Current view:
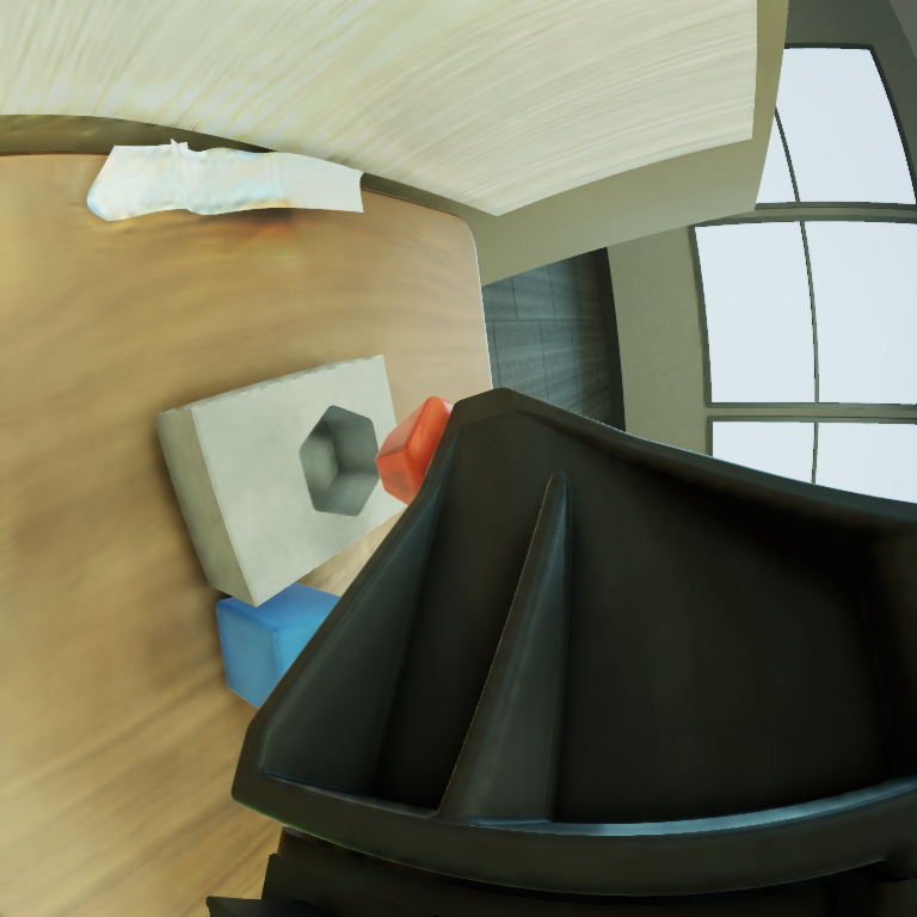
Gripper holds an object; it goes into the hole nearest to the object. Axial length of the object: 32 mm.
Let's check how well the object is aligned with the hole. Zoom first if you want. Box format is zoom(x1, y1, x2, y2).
zoom(200, 300, 450, 550)
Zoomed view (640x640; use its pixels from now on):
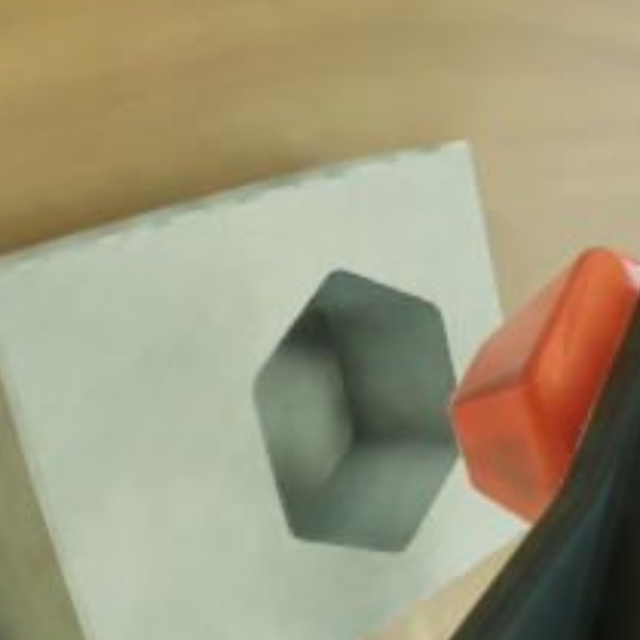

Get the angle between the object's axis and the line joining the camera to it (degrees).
50°

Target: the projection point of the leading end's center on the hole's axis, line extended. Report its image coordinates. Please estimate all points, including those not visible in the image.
[519, 419]

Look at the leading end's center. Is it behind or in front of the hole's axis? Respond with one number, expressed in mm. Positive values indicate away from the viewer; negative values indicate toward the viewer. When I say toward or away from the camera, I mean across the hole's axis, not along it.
-2.5

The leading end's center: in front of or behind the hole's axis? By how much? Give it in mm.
in front, 2.5 mm

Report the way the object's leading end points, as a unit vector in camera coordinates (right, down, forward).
[-0.84, 0.07, 0.53]

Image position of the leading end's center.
[502, 422]

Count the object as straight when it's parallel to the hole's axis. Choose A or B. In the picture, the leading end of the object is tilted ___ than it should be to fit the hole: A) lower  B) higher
A

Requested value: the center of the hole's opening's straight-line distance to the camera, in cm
12.6 cm

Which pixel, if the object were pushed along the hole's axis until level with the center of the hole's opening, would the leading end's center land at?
[351, 417]

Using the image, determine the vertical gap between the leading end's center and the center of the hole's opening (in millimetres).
20.5 mm
